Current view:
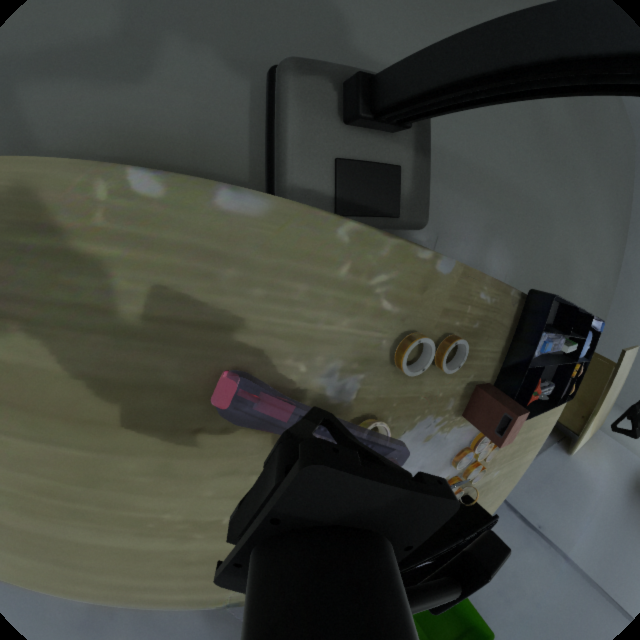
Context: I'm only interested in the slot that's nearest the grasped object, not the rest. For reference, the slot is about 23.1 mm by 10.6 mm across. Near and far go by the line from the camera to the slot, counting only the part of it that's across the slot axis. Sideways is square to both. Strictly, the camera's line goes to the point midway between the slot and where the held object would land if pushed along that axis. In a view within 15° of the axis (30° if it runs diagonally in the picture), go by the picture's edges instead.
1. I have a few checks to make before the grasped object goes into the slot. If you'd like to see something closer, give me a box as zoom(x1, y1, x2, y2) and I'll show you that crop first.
zoom(280, 320, 580, 620)
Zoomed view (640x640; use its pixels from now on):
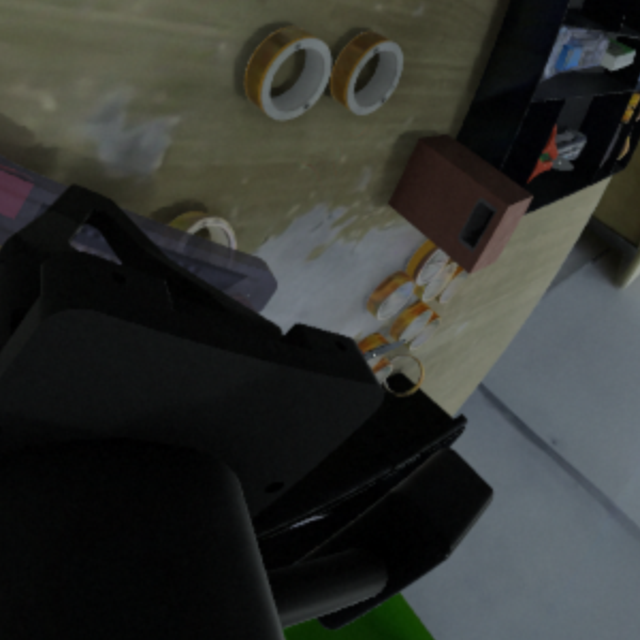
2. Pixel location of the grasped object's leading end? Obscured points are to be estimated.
(264, 293)
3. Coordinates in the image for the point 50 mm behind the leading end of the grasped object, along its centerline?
(145, 255)
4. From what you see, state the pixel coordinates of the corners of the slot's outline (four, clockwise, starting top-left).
(479, 200), (494, 212), (473, 248), (459, 236)
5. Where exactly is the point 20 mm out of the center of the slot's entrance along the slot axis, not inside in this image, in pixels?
(456, 232)
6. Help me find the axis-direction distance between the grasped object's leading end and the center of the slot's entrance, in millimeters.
148.4 mm
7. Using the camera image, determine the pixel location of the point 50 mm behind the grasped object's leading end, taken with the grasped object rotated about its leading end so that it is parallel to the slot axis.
(143, 320)
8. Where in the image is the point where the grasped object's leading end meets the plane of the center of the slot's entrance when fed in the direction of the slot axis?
(477, 224)
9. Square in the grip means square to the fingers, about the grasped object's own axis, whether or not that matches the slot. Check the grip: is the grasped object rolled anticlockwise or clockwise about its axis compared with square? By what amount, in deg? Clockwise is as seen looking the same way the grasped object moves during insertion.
Anticlockwise, 2 degrees
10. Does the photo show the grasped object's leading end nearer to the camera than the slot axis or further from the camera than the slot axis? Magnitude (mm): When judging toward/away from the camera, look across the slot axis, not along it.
Nearer, 0.2 mm
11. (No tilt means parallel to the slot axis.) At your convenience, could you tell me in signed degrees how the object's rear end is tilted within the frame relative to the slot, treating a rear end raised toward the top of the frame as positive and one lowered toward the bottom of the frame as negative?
+25°
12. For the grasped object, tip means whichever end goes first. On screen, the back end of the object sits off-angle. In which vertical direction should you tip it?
Down
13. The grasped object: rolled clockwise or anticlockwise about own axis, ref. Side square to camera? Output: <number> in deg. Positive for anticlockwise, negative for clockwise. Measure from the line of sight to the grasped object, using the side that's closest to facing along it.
-30
